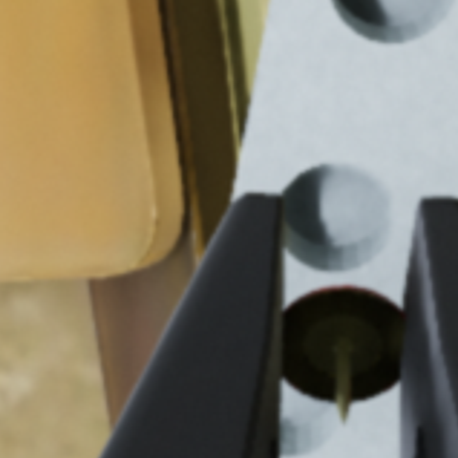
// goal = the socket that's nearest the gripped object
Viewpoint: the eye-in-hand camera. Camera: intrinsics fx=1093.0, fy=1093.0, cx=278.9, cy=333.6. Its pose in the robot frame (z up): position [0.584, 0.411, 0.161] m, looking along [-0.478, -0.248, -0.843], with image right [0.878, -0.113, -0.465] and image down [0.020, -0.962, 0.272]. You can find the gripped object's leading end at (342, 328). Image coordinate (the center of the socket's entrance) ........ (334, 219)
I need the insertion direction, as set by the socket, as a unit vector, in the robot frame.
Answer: [-0.39, 0.26, -0.88]
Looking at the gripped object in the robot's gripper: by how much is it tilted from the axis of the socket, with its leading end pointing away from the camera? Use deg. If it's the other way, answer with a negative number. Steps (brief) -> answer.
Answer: If it were straight, the gripped object would be seen about 30° from end-on
It's seen about 37° from end-on
Its back end leans 37 - 30 = 7° farther from the camera, so its leading end points closer to the camera
Final answer: -7
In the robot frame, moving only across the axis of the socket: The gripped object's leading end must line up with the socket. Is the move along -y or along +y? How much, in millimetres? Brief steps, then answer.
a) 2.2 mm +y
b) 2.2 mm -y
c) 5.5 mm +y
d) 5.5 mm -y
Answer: Move right ≈ -0.4 mm, along [0.90, -0.07, -0.43]
Move farther from the camera ≈ 5.8 mm, along [-0.17, -0.96, -0.21]
y: -0.4 × -0.07 + 5.8 × -0.96 = -5.5 mm
Final answer: d
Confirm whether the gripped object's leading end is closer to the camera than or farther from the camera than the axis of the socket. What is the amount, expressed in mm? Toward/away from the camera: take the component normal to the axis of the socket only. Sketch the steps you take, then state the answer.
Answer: Leading end at (342, 328), socket at (334, 219)
Gap along the axis ≈ 33.5 mm
Pushed straight in, it lands at (336, 167)
Its miss has a component of 51.6 px closer to the camera
Scale that way ≈ 8.9 px/mm
Offset = 51.6 / 8.9 = 5.8 mm
Final answer: 5.8 mm closer
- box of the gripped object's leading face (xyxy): [276, 274, 408, 379]
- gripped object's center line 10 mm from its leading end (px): (343, 415)
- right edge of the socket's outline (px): (394, 217)
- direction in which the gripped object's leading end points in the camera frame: [0.04, -0.61, 0.79]
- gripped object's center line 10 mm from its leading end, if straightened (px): (344, 400)
